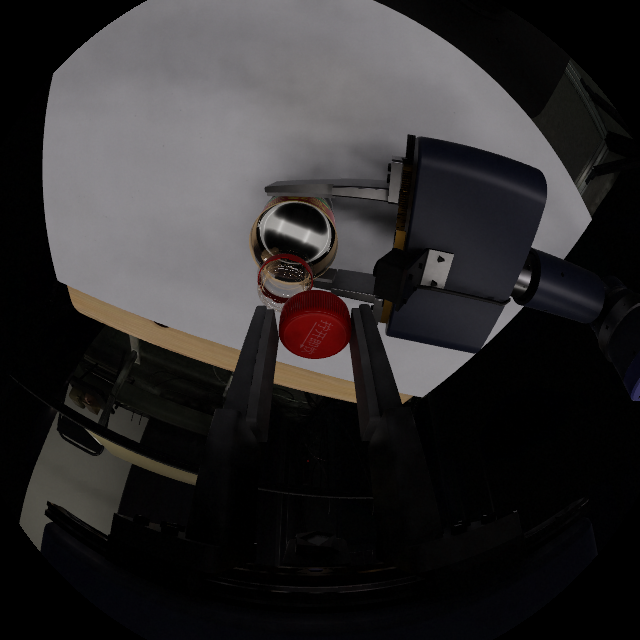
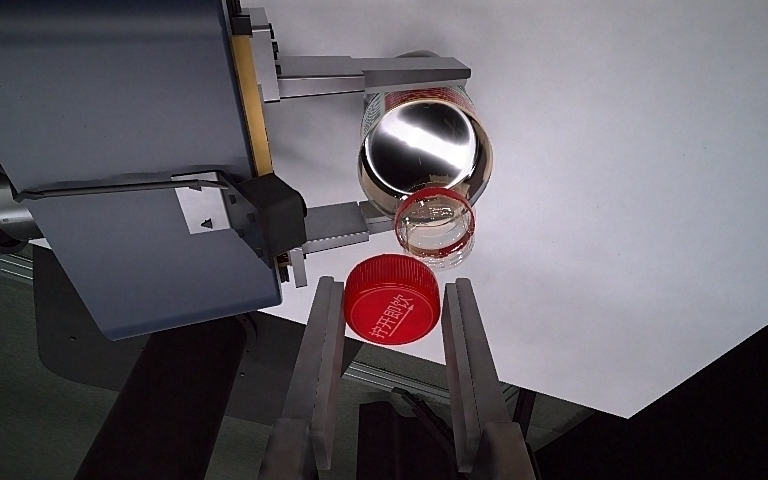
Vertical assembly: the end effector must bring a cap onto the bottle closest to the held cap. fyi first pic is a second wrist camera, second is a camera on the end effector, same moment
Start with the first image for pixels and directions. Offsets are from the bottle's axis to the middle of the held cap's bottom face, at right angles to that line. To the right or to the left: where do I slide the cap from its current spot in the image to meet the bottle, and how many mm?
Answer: To the left, 16.3 mm
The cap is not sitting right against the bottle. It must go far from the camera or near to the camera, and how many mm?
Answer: Far from the camera, by 4.4 mm.
